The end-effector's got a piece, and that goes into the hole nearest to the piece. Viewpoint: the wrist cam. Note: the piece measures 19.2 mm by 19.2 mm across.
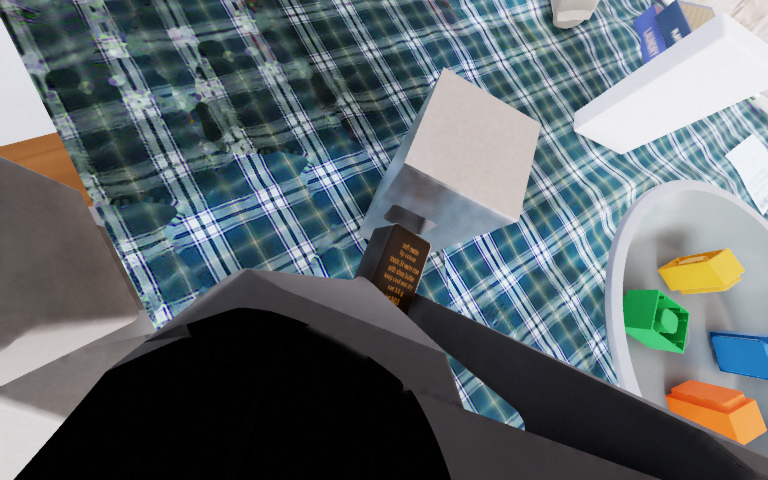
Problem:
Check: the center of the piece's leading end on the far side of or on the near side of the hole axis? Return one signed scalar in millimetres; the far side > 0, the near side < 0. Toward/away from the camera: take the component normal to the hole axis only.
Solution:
-3.7
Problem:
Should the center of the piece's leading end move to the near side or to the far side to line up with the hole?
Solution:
far side
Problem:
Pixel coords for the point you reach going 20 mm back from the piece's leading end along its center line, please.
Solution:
(385, 279)
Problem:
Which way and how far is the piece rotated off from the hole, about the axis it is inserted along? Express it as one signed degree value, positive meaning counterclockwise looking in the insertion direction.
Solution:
-17°
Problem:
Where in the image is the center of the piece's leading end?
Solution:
(402, 234)
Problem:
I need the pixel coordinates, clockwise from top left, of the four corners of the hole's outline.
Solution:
(394, 203), (438, 224), (419, 235), (382, 218)
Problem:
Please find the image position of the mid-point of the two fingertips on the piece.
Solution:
(382, 300)
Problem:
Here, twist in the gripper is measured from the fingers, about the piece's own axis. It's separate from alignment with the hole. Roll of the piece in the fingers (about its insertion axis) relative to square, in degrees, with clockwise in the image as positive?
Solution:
16°
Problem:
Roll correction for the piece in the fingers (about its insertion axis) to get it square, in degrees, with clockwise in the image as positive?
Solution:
-16°
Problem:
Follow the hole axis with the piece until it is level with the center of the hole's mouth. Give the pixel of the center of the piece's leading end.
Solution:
(409, 218)
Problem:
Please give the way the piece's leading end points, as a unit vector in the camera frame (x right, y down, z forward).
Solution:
[0.36, -0.89, 0.27]
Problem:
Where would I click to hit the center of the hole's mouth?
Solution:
(408, 221)
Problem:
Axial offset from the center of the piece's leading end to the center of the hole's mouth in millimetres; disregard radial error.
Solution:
7.9 mm
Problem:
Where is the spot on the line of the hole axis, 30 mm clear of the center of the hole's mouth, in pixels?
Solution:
(383, 285)
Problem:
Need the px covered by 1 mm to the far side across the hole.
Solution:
0.9
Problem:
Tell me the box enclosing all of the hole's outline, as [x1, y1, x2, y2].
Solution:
[382, 203, 438, 235]
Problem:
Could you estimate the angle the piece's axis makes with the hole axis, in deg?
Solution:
1 deg
